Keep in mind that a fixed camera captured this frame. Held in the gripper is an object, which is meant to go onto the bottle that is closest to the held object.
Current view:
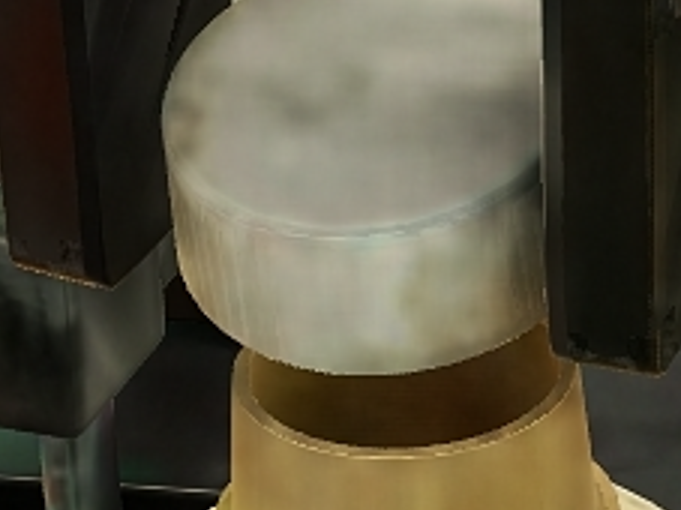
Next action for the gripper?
Swing the object's upper end 4.3° right and 14.6° to the far side, pivoting on its lower end. Shift the object 2 mm to the near side. Then push it straight on.
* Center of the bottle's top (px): (404, 364)
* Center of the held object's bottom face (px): (394, 224)
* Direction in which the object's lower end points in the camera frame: [0.18, 0.76, 0.62]
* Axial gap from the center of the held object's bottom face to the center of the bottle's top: 9 mm
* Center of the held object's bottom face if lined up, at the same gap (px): (395, 237)
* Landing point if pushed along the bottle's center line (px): (402, 350)
